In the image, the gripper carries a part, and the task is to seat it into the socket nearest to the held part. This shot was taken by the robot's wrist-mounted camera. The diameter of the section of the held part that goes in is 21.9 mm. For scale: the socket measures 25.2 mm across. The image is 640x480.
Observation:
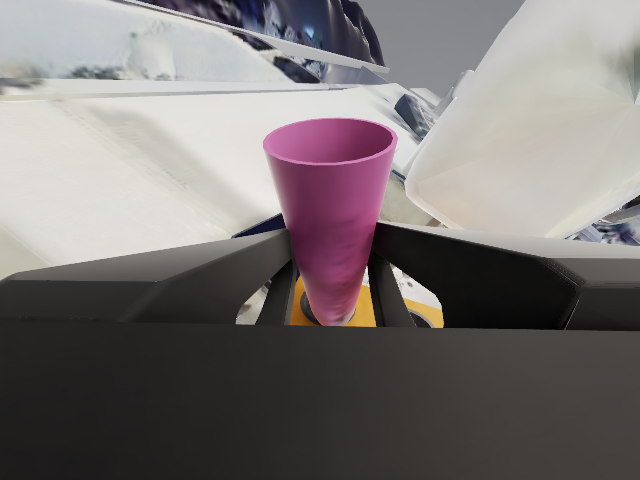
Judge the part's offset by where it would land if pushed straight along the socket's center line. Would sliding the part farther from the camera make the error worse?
No
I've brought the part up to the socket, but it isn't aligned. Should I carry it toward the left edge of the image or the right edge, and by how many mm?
The left edge, 3.5 mm
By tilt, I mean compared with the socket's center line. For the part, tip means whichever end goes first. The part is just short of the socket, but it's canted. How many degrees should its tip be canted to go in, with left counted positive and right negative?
+7°
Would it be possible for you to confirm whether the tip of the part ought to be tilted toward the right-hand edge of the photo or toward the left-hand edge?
It ought to be tilted toward the left-hand edge.
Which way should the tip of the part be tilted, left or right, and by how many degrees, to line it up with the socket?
Left, 7 degrees
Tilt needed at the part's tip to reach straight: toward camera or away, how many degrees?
Toward, 6°
